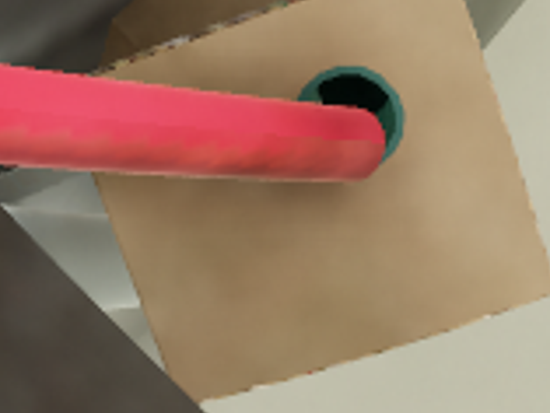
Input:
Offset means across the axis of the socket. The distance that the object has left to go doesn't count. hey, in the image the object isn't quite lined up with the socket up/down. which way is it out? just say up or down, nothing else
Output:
down

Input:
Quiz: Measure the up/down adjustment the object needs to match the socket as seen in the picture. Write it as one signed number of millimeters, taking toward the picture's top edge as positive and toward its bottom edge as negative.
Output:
+2.6 mm

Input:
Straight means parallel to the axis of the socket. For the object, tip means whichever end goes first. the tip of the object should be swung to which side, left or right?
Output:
left

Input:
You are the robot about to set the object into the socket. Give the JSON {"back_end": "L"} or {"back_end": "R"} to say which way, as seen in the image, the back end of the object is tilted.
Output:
{"back_end": "L"}

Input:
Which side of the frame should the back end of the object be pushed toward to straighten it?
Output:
Right

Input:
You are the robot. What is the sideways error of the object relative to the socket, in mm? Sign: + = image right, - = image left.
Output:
+0.7 mm

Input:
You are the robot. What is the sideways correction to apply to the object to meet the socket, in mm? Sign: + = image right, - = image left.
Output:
-0.7 mm

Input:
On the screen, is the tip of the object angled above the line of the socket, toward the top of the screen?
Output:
No

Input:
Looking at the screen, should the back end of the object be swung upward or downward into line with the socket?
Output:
downward
